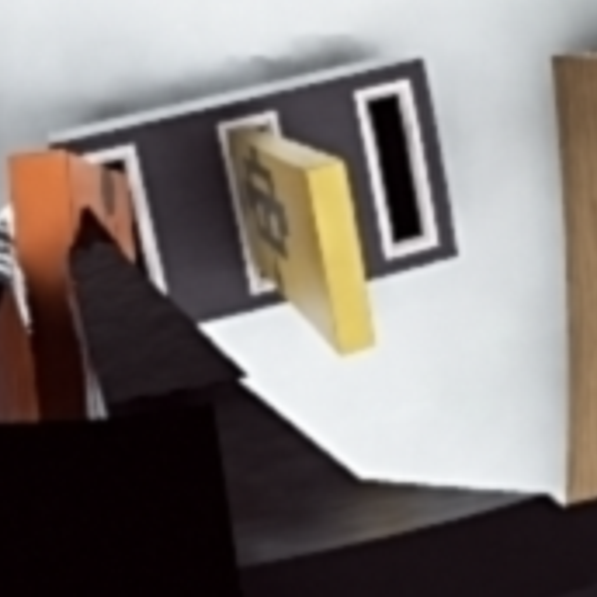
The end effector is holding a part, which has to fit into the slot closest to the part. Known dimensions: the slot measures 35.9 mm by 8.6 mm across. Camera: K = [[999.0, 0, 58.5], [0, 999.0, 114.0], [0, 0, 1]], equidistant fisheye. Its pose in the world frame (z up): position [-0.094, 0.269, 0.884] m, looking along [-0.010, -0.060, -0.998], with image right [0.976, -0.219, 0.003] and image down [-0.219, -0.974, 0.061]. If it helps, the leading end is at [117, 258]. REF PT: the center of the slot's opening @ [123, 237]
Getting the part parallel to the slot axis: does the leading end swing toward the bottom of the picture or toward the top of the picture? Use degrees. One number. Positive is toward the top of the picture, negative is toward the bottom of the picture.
9
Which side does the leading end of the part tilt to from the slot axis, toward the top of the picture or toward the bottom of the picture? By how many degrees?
down, 9 degrees
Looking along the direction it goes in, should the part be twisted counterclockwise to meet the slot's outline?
Yes.
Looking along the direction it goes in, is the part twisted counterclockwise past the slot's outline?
No.
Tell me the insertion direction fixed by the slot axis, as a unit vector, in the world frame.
[0.00, 0.00, -1.00]
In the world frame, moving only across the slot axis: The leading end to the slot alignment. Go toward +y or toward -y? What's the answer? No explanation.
-y
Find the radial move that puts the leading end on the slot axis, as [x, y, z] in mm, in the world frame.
[2.8, -1.6, 0.0]
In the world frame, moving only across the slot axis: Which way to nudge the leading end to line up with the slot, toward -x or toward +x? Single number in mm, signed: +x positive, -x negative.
2.8
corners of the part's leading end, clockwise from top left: [93, 177], [127, 174], [141, 339], [107, 342]
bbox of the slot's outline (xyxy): [83, 153, 161, 318]
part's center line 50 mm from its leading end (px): [90, 276]
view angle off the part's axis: 6 degrees
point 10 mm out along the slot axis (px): [126, 245]
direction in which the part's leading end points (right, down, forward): [0.14, 0.09, 0.99]
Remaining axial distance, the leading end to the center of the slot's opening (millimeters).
Hard to tell when looking along the axis: probably 26 to 50 mm. A look from the side would settle it.
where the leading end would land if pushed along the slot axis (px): [109, 233]
